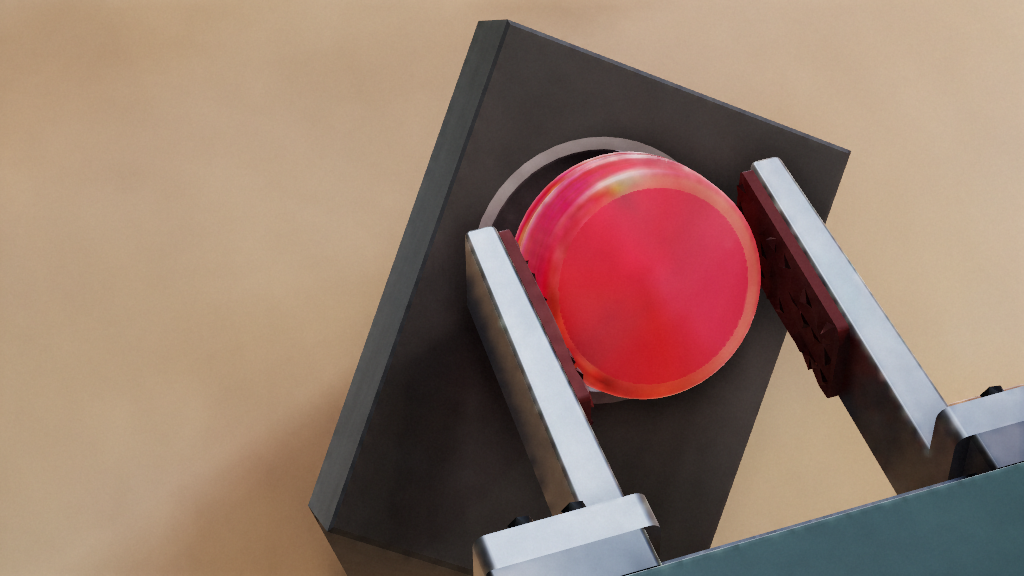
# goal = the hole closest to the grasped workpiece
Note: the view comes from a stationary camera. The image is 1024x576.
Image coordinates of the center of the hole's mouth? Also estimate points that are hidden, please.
[601, 271]
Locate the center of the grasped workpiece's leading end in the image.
[622, 268]
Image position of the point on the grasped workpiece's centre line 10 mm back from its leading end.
[640, 279]
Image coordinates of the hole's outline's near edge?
[489, 232]
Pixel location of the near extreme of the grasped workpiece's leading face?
[515, 232]
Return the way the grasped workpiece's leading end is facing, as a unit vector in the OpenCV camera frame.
[-0.26, -0.18, 0.95]
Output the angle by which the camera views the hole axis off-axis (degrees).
17
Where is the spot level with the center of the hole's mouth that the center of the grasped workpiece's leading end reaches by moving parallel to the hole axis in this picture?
[616, 266]
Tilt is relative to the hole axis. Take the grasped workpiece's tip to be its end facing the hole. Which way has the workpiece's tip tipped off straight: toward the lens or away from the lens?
Toward the lens, by 2°.
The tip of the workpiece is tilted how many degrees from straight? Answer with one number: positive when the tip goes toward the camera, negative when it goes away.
+2°
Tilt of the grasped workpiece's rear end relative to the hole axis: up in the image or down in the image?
down
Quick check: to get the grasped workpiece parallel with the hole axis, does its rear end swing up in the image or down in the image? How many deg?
4° up
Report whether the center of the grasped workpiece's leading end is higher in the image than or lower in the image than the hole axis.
higher
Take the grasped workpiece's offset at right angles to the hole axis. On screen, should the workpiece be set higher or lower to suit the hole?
lower
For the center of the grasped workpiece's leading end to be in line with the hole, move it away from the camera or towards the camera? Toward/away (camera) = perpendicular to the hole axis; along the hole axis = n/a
towards
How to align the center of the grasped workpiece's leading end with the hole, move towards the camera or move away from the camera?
towards
